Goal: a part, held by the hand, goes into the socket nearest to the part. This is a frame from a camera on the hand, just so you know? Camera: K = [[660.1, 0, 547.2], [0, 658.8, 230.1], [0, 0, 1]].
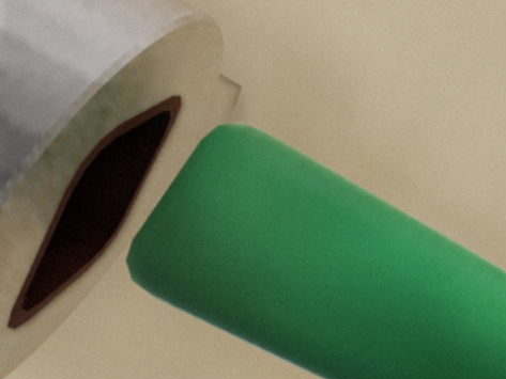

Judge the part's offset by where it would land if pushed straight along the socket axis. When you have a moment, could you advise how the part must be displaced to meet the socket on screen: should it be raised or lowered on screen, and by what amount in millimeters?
Lowered, 6 mm

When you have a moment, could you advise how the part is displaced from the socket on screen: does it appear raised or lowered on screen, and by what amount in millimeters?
Raised, 6 mm

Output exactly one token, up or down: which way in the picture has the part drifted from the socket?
up
